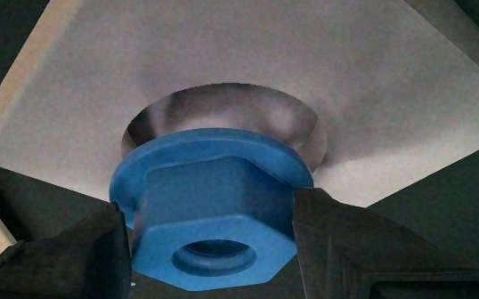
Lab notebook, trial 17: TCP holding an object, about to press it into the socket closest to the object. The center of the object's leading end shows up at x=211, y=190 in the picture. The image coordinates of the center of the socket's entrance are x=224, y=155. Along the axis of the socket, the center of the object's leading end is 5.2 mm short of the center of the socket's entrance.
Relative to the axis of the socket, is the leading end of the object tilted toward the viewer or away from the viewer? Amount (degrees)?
Away, 1.1°
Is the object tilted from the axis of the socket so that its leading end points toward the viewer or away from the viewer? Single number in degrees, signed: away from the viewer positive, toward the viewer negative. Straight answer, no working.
1.1
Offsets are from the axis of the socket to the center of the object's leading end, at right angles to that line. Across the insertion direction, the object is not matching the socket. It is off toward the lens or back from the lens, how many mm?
Back from the lens, 2.9 mm.
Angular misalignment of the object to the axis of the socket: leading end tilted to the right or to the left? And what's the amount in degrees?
0.0°
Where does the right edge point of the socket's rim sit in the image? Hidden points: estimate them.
x=325, y=150
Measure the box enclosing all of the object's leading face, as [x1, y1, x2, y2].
[110, 125, 311, 237]
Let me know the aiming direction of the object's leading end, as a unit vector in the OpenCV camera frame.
[-0.03, -0.77, 0.64]
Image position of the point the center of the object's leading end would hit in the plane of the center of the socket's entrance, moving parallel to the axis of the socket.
x=210, y=165
